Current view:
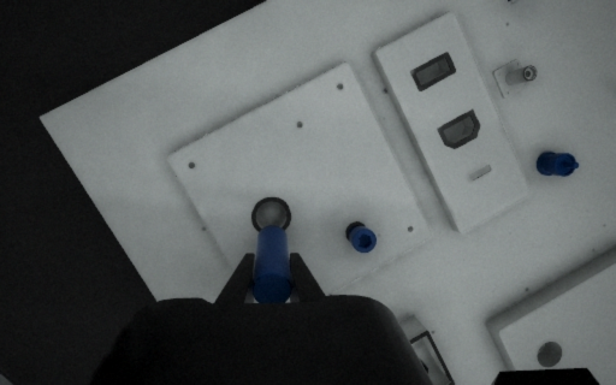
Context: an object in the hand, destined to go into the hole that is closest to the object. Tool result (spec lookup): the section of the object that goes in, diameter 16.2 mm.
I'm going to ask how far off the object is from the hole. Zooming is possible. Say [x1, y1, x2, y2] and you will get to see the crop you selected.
[220, 160, 360, 300]
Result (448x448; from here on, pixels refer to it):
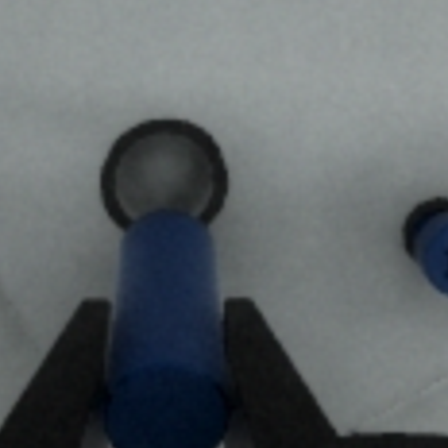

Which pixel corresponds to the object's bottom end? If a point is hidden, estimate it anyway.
(167, 252)

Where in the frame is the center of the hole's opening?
(164, 182)

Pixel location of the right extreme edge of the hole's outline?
(214, 181)

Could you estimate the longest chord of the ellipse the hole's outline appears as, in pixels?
101

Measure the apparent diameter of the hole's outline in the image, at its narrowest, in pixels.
97

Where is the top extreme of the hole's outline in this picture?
(163, 132)

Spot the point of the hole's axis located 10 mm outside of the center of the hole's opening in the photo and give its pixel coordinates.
(165, 193)

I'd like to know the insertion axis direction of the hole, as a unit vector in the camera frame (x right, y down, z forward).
[-0.12, -0.11, 0.99]

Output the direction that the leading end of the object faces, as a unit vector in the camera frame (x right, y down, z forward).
[-0.09, -0.30, 0.95]

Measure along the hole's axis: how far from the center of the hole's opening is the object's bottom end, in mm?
Can't tell exactly when looking along the axis: probably 0 to 16 mm. A side view would settle it.

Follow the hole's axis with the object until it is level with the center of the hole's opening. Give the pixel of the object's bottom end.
(166, 243)

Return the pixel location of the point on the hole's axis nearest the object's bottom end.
(165, 189)

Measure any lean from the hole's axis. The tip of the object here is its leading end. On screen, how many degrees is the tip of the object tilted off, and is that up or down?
11°, up

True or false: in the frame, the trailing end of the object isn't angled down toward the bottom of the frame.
False

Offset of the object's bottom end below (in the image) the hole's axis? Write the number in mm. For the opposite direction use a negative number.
10.7

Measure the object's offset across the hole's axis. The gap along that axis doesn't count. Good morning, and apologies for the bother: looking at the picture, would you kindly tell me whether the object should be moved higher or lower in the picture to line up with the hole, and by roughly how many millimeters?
Higher, by 10.7 mm
